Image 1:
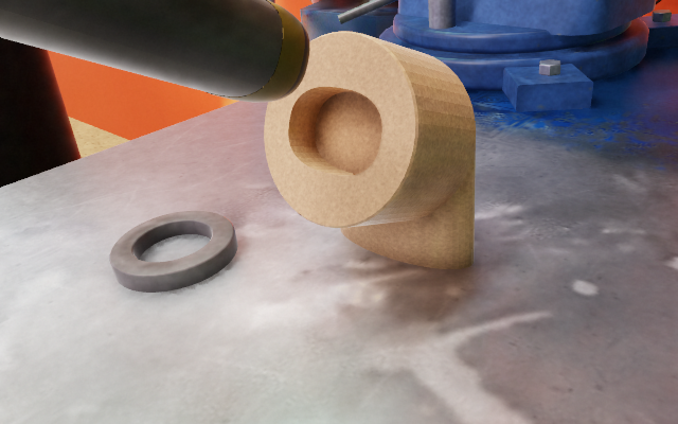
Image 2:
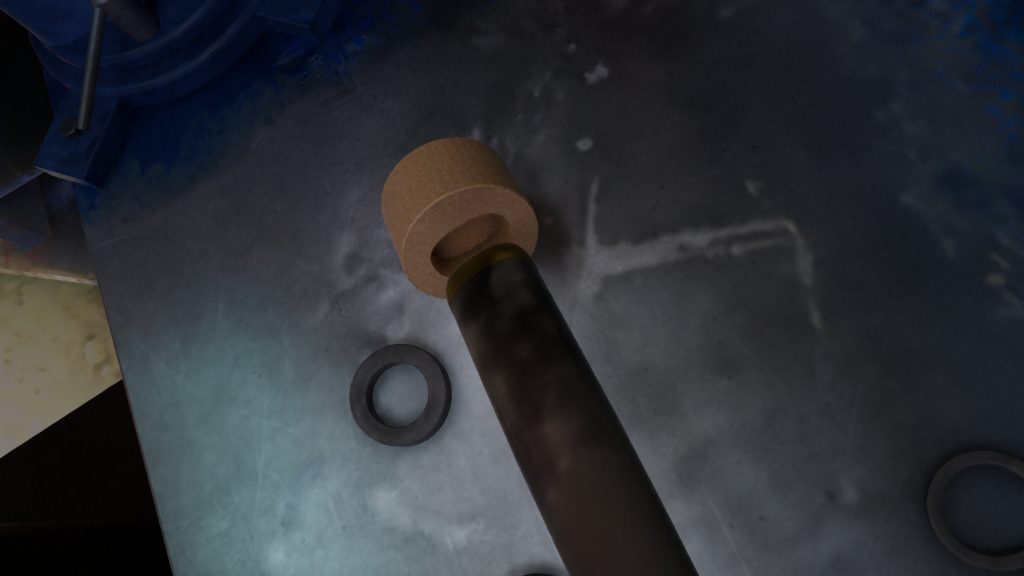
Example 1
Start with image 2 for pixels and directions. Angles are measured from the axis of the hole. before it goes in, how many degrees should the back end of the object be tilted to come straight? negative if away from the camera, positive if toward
-5.3°

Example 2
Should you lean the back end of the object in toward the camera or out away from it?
away

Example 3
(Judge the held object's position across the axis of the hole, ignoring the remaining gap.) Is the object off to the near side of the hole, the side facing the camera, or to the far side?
near

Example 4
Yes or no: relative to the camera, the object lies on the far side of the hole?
No

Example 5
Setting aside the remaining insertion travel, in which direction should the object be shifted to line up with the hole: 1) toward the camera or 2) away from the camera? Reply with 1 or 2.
2
